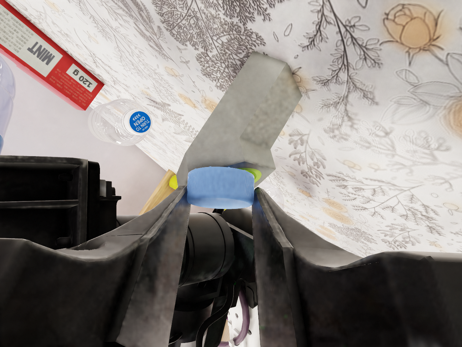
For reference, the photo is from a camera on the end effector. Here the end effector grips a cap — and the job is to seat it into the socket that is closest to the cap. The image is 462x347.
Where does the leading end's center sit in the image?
(221, 175)
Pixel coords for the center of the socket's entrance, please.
(226, 182)
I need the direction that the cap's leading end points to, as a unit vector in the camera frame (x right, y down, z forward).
[0.04, -0.96, 0.28]
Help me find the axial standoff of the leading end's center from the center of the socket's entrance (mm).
4.2 mm
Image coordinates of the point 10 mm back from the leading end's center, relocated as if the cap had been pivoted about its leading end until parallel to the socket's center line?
(225, 195)
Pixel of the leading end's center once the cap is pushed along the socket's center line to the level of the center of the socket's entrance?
(219, 168)
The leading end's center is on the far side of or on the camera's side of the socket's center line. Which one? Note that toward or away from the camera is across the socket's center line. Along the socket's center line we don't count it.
Camera's side
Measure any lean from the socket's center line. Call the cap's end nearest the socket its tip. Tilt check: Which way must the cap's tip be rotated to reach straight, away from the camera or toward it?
The tip must be rotated 4° away from the camera.
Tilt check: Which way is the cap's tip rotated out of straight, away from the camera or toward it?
The tip is rotated 4° toward the camera.
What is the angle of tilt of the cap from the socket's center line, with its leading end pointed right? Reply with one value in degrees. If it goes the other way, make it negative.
14
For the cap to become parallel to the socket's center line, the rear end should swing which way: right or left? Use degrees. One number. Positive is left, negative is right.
-14
